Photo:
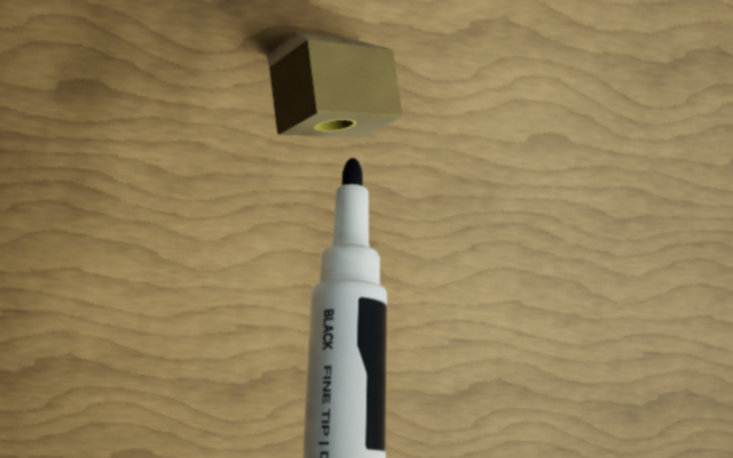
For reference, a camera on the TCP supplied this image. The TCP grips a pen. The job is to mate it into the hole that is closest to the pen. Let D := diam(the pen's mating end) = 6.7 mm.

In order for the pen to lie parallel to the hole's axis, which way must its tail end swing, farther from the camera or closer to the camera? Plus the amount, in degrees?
13° farther

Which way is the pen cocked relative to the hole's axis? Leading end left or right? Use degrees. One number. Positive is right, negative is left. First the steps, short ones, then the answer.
Leading end at (353, 158)
50 mm back along its center line: (345, 408)
If it were straight, that would be at (385, 405)
The difference has a component of 39.1 px left
At about 5.27 px/mm, that's 39.1 / 5.27 = 7.4 mm
Its tail end leans asin(7.4 / 50) = 9° that way, so its leading end points right
Answer: 9
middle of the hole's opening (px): (335, 125)
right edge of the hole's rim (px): (353, 123)
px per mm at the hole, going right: 4.9
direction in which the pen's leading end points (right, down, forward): [0.02, -0.94, 0.34]
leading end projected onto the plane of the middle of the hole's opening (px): (348, 124)
